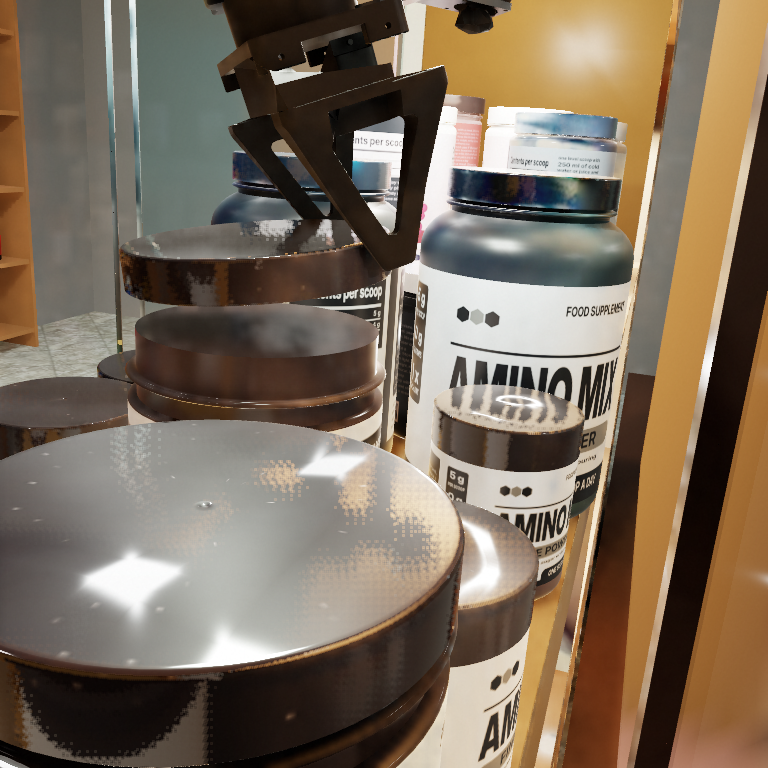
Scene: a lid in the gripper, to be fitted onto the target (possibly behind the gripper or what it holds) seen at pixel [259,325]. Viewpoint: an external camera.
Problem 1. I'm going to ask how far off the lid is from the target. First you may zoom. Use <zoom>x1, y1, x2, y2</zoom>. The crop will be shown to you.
<zoom>0, 90, 400, 490</zoom>
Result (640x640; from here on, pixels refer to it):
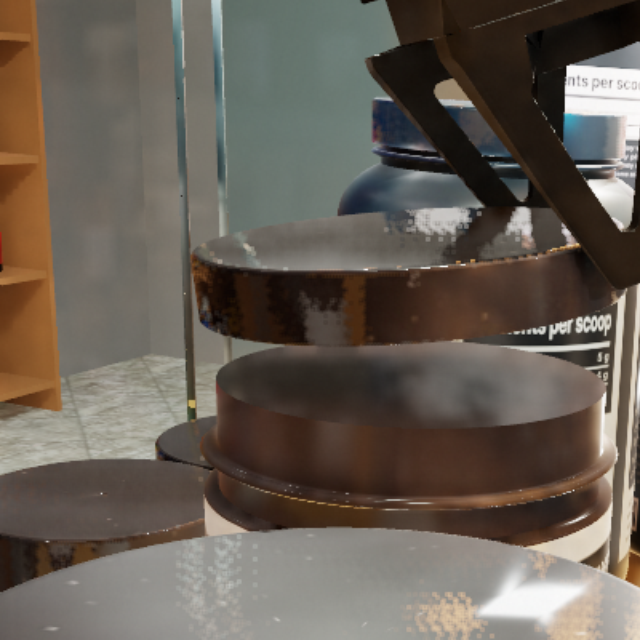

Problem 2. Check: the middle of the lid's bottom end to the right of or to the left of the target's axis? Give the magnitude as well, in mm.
Right, 0.2 mm

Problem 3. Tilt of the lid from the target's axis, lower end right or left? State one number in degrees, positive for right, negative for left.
6

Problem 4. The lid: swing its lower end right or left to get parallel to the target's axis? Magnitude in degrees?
Left, 6 deg

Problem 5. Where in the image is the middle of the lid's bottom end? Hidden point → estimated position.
(417, 298)

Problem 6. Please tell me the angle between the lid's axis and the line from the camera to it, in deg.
80 deg

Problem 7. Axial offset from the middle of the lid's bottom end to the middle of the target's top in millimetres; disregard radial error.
23.7 mm

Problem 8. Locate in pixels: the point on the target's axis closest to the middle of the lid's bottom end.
(417, 298)

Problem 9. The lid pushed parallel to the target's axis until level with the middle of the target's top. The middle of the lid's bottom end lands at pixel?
(416, 377)
